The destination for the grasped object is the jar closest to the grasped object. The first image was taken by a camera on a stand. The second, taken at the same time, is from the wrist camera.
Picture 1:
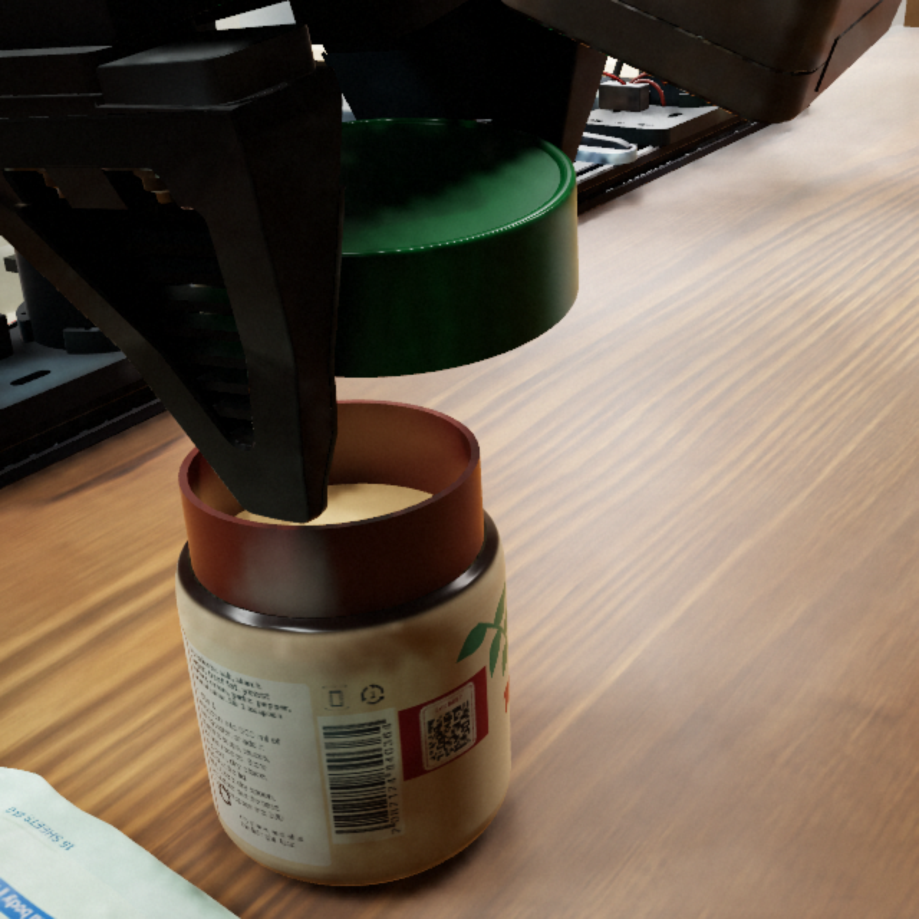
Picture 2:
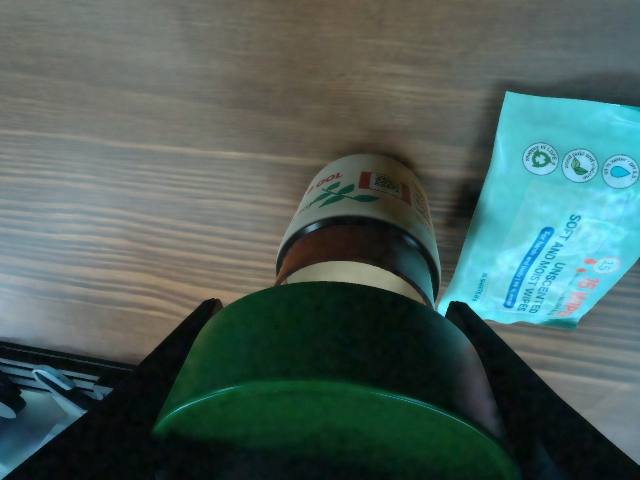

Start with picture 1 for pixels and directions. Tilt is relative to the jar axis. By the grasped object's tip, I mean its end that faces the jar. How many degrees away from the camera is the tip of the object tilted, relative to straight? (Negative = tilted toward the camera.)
6.7°
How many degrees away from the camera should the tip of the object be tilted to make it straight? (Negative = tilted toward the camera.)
-6.7°
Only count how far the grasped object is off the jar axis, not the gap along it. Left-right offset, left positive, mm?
-14 mm
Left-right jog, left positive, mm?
14 mm
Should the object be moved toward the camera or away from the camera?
away from the camera
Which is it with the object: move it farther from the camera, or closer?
Move it farther from the camera, 11 mm.
